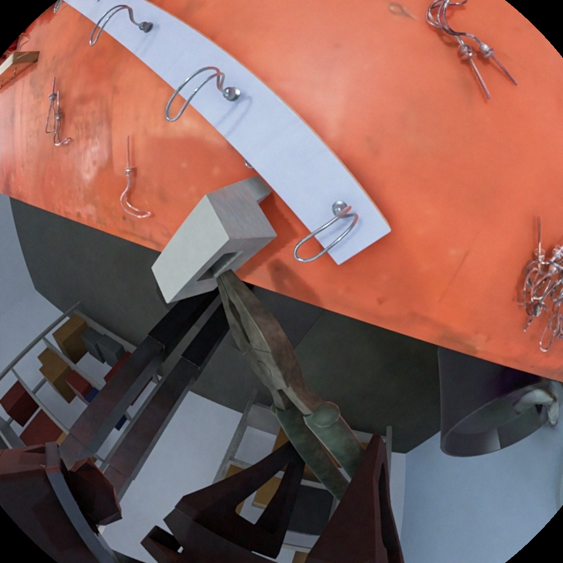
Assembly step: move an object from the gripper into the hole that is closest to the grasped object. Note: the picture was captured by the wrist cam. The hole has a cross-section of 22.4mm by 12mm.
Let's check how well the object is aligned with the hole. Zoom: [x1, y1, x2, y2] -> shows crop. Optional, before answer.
[90, 200, 310, 420]
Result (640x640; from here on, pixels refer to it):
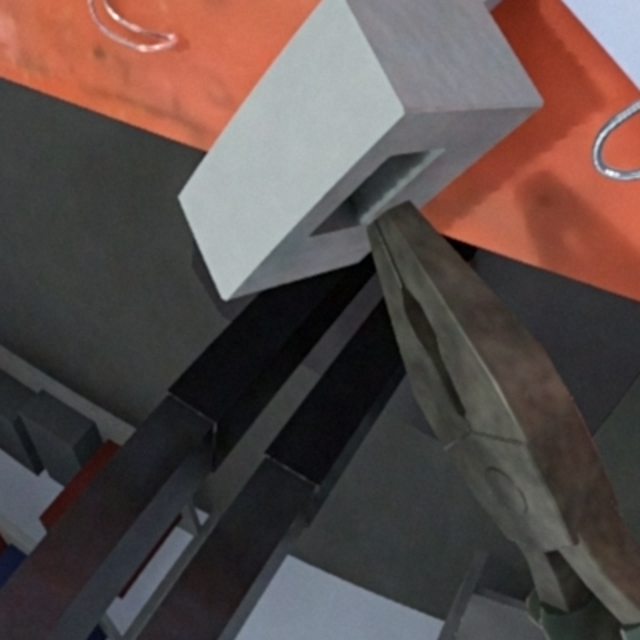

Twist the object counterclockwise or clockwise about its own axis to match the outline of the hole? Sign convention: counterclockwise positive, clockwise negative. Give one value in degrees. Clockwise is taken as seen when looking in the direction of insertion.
-18

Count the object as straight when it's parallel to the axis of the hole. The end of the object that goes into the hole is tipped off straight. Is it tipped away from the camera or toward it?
toward

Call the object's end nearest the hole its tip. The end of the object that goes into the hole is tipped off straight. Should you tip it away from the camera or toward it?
away

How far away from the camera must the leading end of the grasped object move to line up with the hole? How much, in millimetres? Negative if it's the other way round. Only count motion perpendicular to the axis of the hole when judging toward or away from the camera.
-0.2

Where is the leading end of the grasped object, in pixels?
(386, 213)

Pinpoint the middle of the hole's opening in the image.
(374, 194)

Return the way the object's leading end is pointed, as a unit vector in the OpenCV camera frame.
[-0.47, -0.88, -0.05]

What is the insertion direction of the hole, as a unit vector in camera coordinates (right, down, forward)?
[-0.50, -0.86, 0.12]

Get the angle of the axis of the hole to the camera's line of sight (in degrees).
73°

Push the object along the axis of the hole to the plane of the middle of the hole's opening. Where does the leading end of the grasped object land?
(376, 193)
